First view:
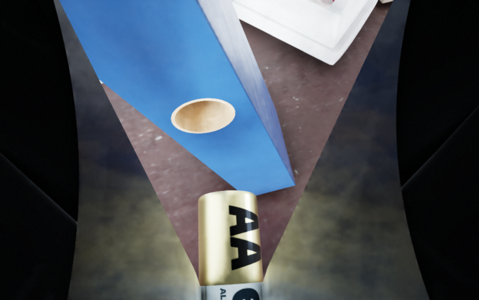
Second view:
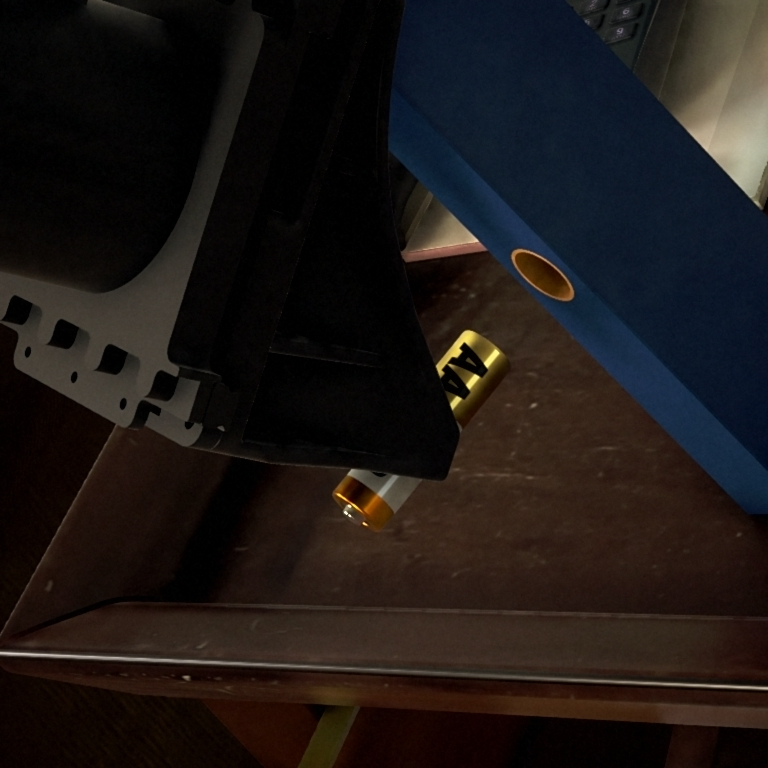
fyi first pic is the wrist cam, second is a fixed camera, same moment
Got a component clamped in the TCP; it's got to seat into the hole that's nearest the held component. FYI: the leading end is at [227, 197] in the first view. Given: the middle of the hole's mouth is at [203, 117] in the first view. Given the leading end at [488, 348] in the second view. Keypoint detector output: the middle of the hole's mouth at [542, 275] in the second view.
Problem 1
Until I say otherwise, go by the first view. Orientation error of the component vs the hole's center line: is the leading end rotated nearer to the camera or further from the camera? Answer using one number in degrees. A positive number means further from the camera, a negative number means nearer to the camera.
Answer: -3
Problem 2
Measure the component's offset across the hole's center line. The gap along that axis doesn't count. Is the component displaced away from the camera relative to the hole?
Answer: No
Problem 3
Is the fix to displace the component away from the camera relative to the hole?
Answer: Yes
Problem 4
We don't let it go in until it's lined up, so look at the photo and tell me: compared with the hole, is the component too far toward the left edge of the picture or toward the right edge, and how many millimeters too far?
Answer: Toward the right edge, 2.9 mm
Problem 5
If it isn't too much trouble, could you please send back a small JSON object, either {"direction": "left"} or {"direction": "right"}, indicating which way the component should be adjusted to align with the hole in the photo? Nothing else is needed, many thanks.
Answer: {"direction": "left"}
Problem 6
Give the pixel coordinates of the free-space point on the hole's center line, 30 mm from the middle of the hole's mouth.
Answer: [219, 227]
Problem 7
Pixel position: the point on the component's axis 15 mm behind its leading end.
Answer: [230, 264]
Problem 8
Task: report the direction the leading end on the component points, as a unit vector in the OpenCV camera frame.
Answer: [-0.06, -0.93, 0.37]
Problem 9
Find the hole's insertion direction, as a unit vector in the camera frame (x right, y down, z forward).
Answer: [-0.17, -0.89, 0.42]
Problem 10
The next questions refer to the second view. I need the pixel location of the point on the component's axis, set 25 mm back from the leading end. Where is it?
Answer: [420, 432]
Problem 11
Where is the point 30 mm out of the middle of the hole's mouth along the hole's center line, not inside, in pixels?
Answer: [467, 371]
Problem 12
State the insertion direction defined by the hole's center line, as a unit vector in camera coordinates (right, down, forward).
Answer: [0.59, -0.75, 0.32]
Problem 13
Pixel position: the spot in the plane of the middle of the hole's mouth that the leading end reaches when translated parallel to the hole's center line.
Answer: [547, 272]
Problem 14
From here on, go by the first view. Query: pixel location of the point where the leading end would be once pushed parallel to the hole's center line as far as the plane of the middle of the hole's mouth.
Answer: [213, 112]
